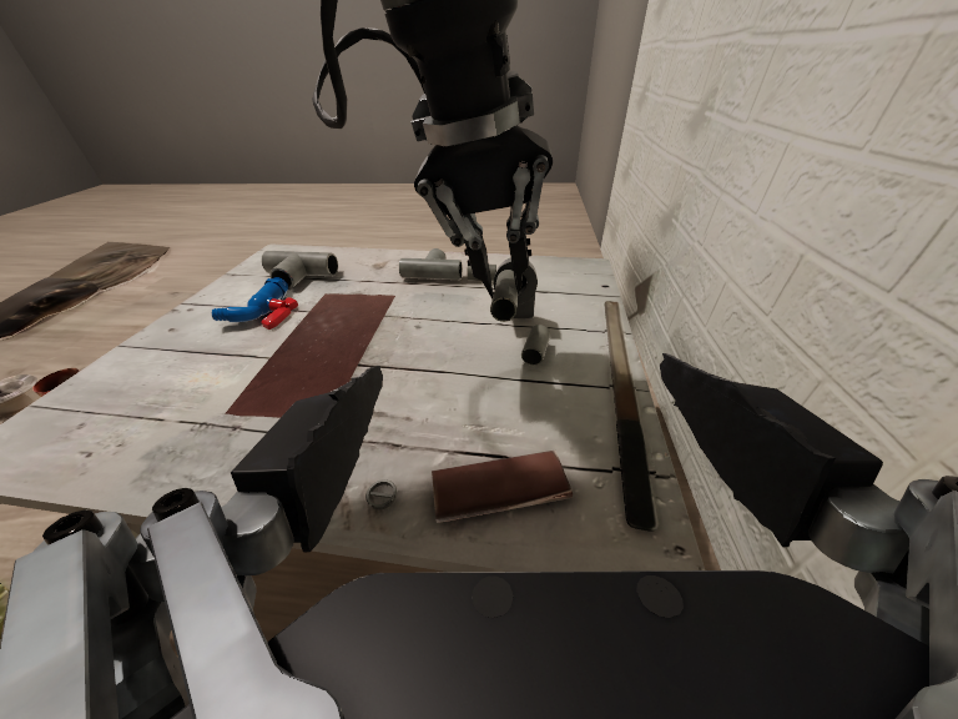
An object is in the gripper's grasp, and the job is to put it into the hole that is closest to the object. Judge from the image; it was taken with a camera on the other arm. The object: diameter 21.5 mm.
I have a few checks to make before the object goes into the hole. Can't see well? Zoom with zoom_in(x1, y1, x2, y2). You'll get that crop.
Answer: zoom_in(420, 220, 550, 350)
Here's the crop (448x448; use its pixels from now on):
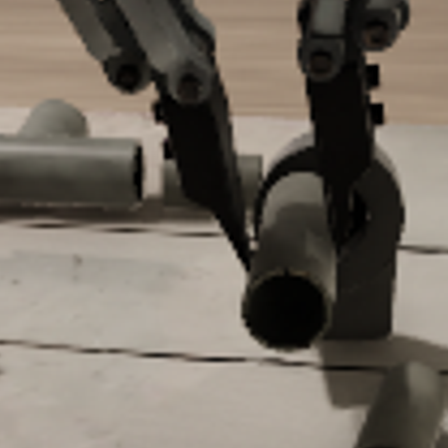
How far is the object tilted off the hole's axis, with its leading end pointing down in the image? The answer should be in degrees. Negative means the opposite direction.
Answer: -7.0
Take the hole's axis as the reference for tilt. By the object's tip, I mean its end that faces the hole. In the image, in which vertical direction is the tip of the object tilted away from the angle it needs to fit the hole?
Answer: Up
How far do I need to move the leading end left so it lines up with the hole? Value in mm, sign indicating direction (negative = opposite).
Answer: -7.3
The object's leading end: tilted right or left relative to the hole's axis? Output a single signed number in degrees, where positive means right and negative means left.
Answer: 0.0
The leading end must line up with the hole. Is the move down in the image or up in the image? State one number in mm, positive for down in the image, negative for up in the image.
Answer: 4.1
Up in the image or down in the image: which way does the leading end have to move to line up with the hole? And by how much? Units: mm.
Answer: 4.1 mm down
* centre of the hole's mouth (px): (327, 219)
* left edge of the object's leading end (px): (264, 208)
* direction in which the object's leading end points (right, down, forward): [0.12, -0.50, 0.86]
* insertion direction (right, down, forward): [0.12, -0.39, 0.91]
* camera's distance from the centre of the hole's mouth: 37.6 cm
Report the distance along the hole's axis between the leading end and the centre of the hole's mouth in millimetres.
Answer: Unclear from nearly end-on: probably 0 to 28 mm. A look from the side would settle it.
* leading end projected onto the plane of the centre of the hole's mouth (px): (303, 205)
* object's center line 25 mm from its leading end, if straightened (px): (298, 226)
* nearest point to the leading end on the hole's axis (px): (327, 223)
